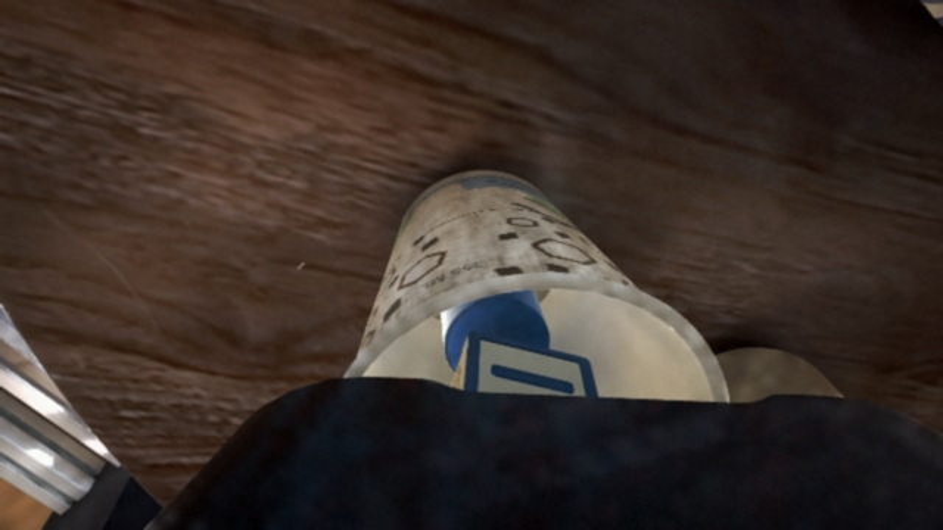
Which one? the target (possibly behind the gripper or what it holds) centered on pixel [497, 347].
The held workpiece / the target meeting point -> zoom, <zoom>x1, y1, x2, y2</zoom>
<zoom>330, 220, 600, 490</zoom>
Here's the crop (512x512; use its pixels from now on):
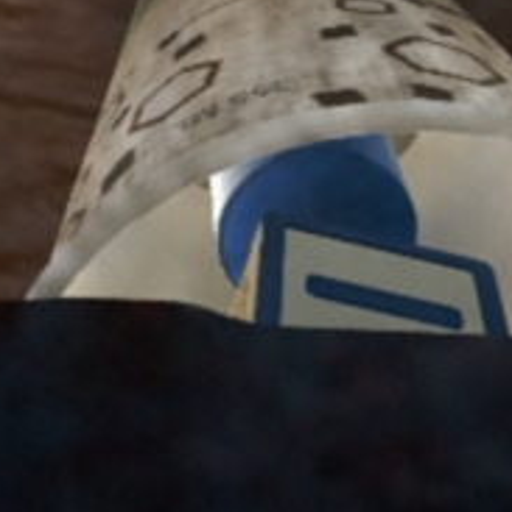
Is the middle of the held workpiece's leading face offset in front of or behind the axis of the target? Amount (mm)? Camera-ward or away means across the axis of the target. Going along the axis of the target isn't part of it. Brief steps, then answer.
Leading end at (341, 333), target at (317, 241)
Gap along the axis ≈ 24.9 mm
Pushed straight on, it lands at (318, 230)
Its miss has a component of 10.8 px toward the viewer
Scale that way ≈ 5.84 px/mm
Offset = 10.8 / 5.84 = 1.8 mm
Answer: in front, 1.8 mm
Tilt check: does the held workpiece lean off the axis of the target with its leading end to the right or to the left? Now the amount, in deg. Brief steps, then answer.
Leading end at (341, 333)
10 mm back along its center line: (344, 383)
If it were straight, that would be at (352, 382)
The difference has a component of 8.5 px to the left
At about 8.36 px/mm, that's 8.5 / 8.36 = 1.0 mm
Its rear end leans asin(1.0 / 10) = 6° that way, so its leading end points to the right
Answer: right, 6 deg
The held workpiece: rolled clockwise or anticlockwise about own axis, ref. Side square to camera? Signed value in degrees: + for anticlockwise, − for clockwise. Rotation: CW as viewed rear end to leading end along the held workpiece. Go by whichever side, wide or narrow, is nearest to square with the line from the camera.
-20
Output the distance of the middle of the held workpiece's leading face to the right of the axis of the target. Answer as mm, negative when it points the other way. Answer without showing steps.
0.5
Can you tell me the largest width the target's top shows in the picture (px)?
203 px
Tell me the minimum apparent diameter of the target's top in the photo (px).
171 px
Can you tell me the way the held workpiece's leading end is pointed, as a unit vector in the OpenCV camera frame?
[0.02, -0.44, 0.90]
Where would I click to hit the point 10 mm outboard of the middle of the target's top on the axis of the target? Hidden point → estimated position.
(325, 280)
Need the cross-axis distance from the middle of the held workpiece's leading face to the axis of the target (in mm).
1.9 mm
